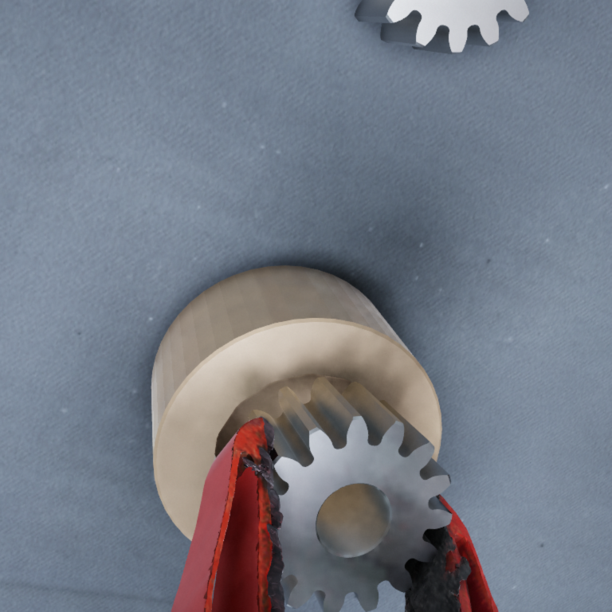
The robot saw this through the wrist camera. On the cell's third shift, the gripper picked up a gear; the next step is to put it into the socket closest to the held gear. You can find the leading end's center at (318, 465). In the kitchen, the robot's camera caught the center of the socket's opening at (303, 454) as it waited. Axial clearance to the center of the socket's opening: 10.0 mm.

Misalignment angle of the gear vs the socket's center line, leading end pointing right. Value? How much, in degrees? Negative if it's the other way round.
-6
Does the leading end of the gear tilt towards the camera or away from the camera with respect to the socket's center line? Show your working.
If it were straight, the gear would be seen about 37° from end-on
It's seen about 29° from end-on
Its tail end leans 37 - 29 = 8° towards the camera, so its leading end points away from the camera
Answer: Away
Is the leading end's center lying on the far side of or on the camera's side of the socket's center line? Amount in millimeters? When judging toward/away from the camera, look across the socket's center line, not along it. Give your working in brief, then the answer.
Leading end at (318, 465), socket at (303, 454)
Gap along the axis ≈ 10.0 mm
Pushed straight in, it lands at (308, 442)
Its miss has a component of 9.9 px towards the camera
Scale that way ≈ 3.45 px/mm
Offset = 9.9 / 3.45 = 2.9 mm
Answer: 2.9 mm to the camera's side
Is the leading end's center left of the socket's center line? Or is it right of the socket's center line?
Right
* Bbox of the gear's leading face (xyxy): [226, 377, 404, 550]
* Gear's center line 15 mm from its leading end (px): (338, 496)
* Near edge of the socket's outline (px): (275, 380)
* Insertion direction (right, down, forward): [-0.21, -0.37, 0.90]
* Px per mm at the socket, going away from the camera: 3.4
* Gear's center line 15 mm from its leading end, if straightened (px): (334, 507)
